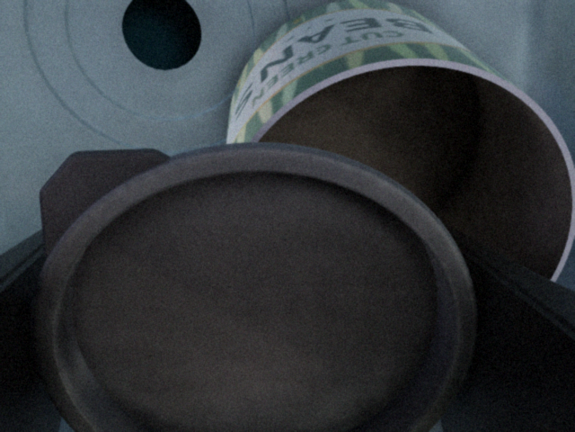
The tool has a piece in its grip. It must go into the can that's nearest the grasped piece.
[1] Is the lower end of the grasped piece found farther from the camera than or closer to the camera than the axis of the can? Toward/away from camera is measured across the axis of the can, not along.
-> farther

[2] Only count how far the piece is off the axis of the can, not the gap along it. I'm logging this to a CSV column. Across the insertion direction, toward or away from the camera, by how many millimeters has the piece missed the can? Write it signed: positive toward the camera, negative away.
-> -2.9

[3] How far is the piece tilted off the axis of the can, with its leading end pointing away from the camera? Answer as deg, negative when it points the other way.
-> -1

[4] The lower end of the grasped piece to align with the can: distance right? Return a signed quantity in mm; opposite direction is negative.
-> 25.3

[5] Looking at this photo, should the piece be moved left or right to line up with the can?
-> It should be moved right.
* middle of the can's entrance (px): (398, 238)
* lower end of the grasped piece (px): (257, 315)
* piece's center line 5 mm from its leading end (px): (257, 335)
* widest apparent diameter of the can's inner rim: 353 px
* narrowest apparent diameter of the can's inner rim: 299 px
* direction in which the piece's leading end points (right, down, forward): [-0.05, -0.48, 0.88]
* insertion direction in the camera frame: [-0.05, -0.46, 0.89]
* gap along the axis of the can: 10.1 mm
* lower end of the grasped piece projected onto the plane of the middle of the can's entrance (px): (257, 280)
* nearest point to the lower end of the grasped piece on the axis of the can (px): (411, 270)
